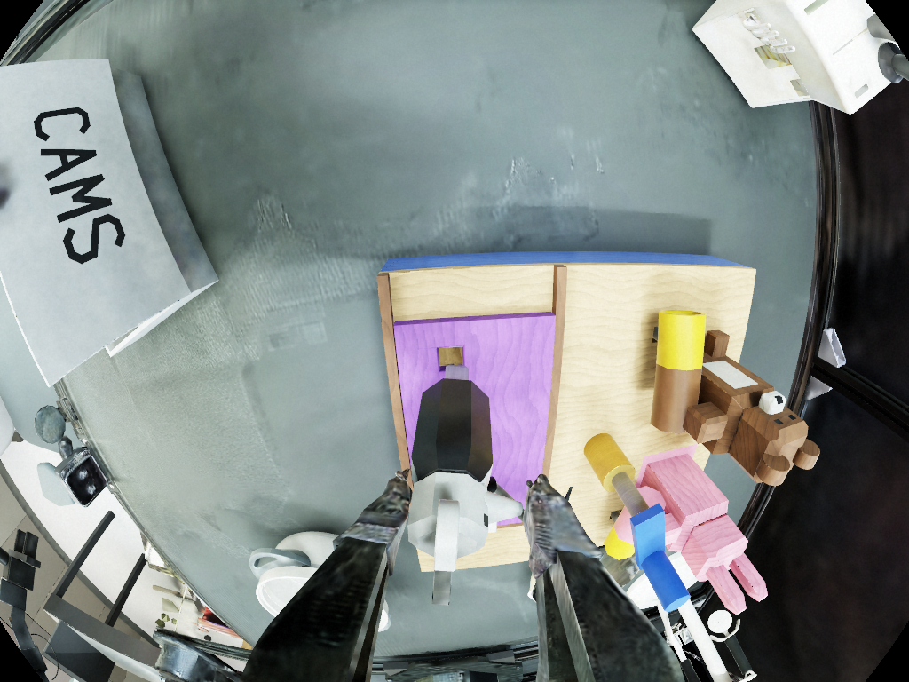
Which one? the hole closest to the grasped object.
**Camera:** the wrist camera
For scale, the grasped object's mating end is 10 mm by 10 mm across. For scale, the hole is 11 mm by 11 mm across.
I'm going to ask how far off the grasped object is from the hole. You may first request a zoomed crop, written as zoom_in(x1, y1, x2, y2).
zoom_in(410, 320, 530, 440)
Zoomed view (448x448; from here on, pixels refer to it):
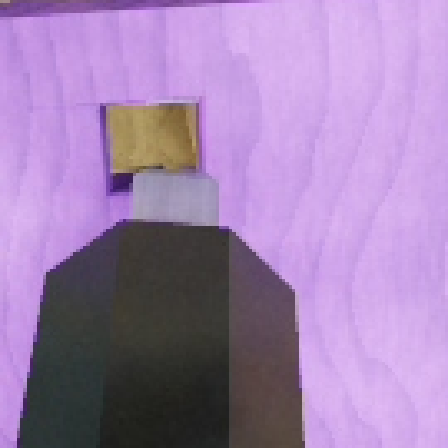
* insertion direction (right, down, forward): [-0.08, -0.36, 0.93]

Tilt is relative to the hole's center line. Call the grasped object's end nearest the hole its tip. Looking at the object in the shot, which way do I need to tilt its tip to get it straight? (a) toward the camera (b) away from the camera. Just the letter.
b

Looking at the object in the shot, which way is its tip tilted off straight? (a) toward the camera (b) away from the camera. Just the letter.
a

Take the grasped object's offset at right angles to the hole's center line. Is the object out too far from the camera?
Yes

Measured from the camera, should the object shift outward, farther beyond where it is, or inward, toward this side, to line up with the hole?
Inward

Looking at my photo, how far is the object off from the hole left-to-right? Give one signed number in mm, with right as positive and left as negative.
+1.5 mm

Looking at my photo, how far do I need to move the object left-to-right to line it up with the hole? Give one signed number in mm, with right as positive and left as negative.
-1.5 mm
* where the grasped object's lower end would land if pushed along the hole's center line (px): (171, 179)
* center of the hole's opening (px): (153, 148)

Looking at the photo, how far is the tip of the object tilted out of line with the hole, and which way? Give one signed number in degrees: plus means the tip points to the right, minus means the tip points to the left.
8°

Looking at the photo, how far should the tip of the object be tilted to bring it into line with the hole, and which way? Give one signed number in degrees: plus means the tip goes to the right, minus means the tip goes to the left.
-8°
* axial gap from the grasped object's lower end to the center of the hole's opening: 3.6 mm
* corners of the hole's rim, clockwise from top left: (102, 107), (200, 100), (203, 188), (108, 195)
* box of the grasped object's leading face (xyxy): [138, 162, 210, 222]
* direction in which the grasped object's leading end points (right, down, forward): [0.04, -0.50, 0.87]

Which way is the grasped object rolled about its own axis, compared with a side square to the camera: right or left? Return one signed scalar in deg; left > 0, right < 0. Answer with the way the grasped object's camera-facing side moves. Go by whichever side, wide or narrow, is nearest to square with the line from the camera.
-1
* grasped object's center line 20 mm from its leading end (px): (168, 296)
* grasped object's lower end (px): (174, 192)

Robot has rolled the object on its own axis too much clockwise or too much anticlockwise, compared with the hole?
clockwise

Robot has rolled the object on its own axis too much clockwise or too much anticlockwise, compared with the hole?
clockwise
